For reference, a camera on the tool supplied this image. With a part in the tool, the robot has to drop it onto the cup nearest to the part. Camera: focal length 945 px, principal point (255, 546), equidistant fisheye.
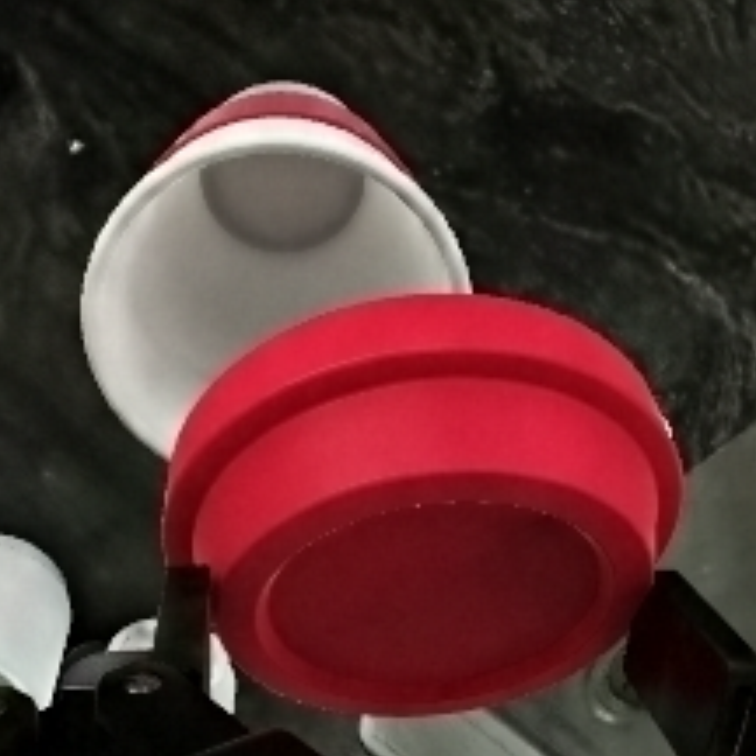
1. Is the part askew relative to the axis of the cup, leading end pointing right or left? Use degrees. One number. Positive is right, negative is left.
0
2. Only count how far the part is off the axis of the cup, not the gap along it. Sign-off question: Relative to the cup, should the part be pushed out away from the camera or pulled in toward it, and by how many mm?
In toward the camera, 14.9 mm
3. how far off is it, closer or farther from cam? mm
farther, 14.9 mm
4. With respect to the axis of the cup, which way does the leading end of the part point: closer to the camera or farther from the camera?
Closer
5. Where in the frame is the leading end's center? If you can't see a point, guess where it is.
(419, 487)
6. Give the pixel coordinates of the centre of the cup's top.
(276, 329)
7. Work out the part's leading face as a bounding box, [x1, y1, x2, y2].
[169, 291, 658, 621]
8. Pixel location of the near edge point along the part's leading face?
(417, 290)
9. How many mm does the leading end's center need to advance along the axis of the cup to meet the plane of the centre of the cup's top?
47.5 mm
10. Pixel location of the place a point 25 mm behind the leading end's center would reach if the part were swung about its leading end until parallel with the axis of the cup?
(435, 568)
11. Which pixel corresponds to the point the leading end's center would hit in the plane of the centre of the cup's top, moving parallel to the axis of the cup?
(396, 377)
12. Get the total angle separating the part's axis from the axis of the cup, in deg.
17°
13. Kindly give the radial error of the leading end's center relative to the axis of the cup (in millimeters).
30.2 mm
